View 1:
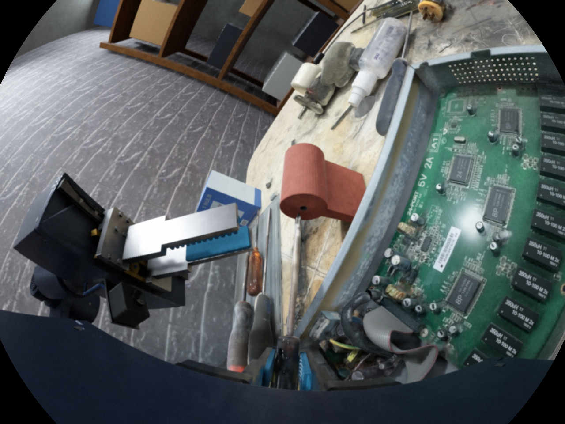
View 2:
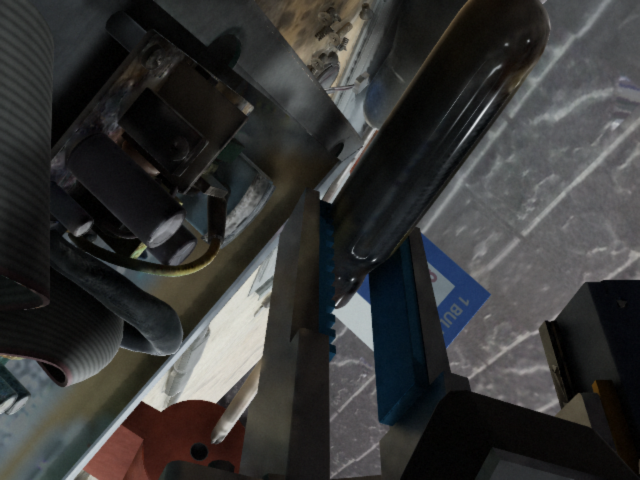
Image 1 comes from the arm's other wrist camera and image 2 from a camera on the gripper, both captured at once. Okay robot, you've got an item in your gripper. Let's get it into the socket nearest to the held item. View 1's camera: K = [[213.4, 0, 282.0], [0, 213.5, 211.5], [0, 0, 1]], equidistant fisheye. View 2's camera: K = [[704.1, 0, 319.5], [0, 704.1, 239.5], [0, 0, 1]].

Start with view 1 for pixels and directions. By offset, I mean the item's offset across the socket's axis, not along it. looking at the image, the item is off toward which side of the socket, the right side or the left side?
the left side

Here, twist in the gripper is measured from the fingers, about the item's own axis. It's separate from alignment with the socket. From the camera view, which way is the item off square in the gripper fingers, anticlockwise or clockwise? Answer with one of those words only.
anticlockwise

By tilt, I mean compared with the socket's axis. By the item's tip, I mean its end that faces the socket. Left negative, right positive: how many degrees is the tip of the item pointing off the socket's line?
2°

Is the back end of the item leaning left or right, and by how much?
Left, 2°

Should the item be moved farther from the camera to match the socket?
No

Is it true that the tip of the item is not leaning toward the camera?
No

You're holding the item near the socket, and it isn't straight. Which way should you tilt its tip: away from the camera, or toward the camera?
away
